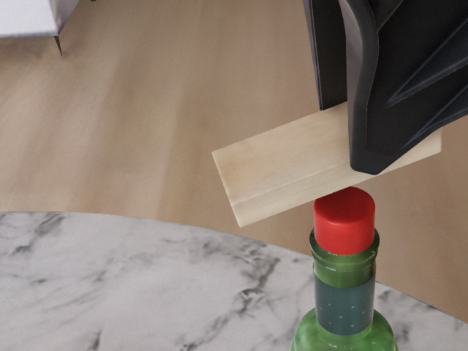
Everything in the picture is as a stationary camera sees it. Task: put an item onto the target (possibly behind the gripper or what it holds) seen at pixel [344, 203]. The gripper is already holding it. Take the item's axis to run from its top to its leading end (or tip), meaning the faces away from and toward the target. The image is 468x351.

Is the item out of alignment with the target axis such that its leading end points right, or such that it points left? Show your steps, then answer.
Leading end at [328, 164]
10 mm back along its center line: [325, 147]
If it were straight, that would be at [327, 141]
The difference has a component of 2.7 px left
At about 2.91 px/mm, that's 2.7 / 2.91 = 0.9 mm
Its top leans asin(0.9 / 10) = 5° that way, so its leading end points right
=> Right
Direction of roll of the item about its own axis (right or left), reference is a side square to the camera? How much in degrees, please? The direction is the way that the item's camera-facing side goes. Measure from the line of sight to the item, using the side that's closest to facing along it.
Right, 13°
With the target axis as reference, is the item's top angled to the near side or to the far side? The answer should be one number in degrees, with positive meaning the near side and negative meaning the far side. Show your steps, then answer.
If it were straight, the item would be seen about 53° from end-on
It's seen about 37° from end-on
Its top leans 53 - 37 = 16° to the near side, so its leading end points to the far side
=> 16
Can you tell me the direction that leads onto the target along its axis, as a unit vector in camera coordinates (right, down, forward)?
[0.09, 0.78, 0.61]
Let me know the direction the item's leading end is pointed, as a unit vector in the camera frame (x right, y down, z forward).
[0.21, 0.58, 0.79]
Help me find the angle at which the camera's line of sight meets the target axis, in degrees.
49°
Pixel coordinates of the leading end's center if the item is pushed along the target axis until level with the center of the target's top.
[328, 206]
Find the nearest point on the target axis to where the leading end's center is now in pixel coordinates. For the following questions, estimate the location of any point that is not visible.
[344, 161]
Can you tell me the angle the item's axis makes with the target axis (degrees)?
17°
